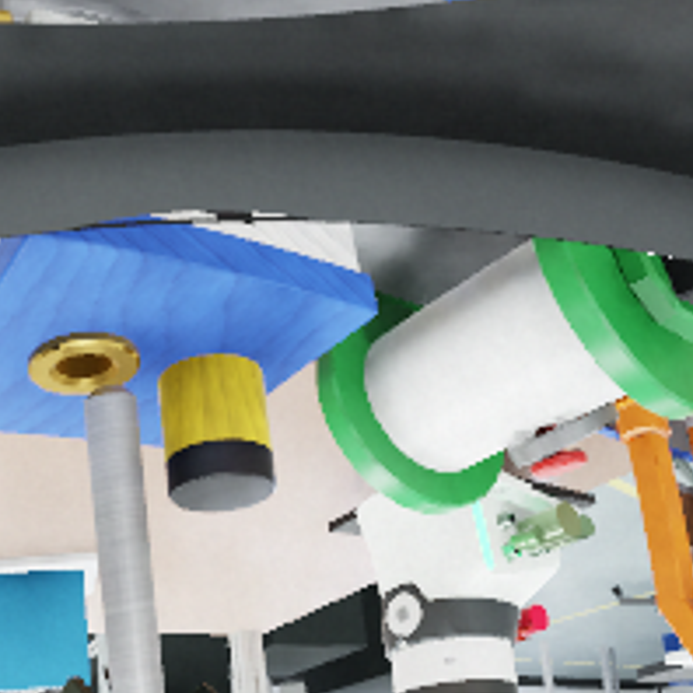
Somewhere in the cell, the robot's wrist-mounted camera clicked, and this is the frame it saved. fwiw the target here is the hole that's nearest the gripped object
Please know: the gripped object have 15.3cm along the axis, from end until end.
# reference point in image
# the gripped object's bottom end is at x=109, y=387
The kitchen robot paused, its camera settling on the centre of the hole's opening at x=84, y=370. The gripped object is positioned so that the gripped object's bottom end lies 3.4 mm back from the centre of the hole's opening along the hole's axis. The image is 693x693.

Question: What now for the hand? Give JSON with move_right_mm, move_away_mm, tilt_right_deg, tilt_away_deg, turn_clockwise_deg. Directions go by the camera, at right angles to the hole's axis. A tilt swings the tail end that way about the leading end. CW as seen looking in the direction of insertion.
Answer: {"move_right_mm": -3.5, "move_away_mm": 0.0, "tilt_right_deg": -1, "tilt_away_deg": -16, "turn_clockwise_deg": 0}
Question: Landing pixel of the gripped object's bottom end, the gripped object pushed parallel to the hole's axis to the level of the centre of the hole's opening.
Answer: x=107, y=368
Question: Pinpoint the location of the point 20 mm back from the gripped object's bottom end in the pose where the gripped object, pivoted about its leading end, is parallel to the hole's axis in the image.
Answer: x=118, y=508
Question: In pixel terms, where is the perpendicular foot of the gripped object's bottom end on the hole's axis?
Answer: x=85, y=389
